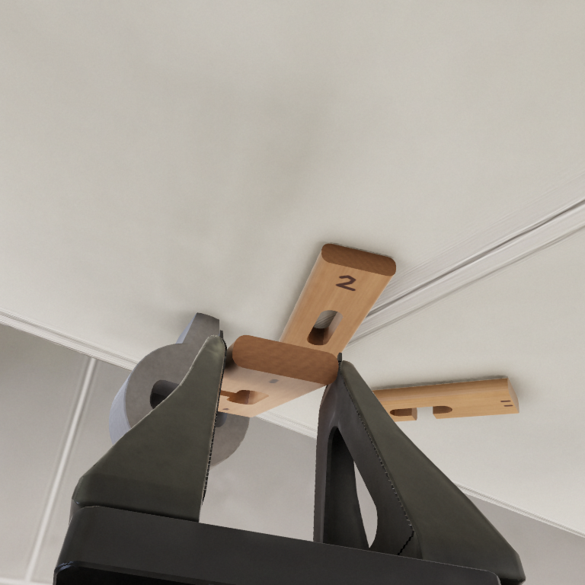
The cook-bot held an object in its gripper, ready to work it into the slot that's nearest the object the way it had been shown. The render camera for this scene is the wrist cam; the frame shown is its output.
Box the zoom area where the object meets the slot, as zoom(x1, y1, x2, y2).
zoom(80, 190, 400, 510)
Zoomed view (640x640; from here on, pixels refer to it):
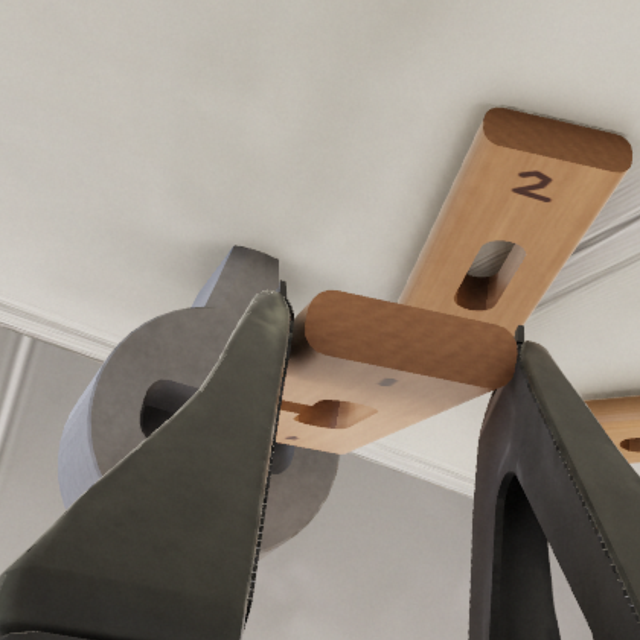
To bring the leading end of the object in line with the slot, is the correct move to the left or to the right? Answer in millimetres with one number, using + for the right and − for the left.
-7.3
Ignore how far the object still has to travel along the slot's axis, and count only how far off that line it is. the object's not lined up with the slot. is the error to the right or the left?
to the right
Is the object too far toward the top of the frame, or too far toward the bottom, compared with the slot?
Too far toward the bottom
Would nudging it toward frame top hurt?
No
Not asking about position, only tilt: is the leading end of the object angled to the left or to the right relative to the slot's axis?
Right
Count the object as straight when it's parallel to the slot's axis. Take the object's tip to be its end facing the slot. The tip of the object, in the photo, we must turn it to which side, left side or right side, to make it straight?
left
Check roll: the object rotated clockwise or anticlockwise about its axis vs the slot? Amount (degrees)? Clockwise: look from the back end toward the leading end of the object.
Anticlockwise, 3°
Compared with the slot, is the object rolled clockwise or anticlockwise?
Anticlockwise
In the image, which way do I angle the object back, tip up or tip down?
Tip down
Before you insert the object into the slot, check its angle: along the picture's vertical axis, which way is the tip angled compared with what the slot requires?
Up
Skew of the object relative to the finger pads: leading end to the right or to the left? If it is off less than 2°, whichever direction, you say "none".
Left
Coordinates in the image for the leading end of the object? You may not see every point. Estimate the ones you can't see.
(288, 422)
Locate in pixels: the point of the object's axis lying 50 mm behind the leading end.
(343, 385)
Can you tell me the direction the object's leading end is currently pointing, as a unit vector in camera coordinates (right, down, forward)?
[-0.27, 0.27, 0.93]
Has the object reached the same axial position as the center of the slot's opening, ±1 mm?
No
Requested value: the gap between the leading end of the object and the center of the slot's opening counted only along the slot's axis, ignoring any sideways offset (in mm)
21.4 mm
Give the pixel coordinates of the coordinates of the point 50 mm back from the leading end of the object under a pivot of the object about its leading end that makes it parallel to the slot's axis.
(396, 325)
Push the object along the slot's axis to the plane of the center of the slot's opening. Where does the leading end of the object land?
(252, 454)
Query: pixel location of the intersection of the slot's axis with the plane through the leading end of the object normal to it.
(254, 392)
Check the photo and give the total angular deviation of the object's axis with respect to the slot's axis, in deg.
16°
